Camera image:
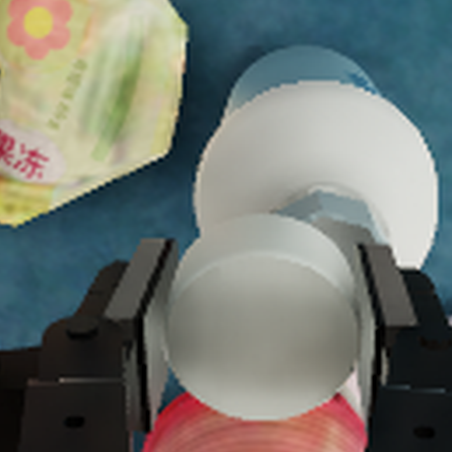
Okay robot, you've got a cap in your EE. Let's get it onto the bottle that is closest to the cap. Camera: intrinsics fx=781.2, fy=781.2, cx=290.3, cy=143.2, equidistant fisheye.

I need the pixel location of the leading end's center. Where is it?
[263, 299]

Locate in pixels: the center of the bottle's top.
[328, 274]

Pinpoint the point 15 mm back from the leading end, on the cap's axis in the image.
[262, 337]

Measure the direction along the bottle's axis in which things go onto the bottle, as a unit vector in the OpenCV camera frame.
[-0.02, -0.26, 0.97]

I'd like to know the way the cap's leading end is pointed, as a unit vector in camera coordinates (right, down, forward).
[-0.02, -0.28, 0.96]

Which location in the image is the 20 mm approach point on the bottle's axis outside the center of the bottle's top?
[335, 316]

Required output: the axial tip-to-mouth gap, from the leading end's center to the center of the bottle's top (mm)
19.0 mm

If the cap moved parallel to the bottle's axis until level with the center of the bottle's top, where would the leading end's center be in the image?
[264, 260]

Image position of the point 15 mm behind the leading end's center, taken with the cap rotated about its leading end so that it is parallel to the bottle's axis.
[262, 336]

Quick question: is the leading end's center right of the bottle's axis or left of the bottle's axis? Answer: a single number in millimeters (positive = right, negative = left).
-13.8

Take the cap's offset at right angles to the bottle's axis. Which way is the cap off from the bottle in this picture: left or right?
left

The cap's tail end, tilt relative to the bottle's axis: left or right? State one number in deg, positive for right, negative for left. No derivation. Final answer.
0

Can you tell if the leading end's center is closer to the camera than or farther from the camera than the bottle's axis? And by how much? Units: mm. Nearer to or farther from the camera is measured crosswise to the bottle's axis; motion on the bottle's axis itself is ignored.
Closer, 4.3 mm

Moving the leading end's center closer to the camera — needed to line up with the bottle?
No
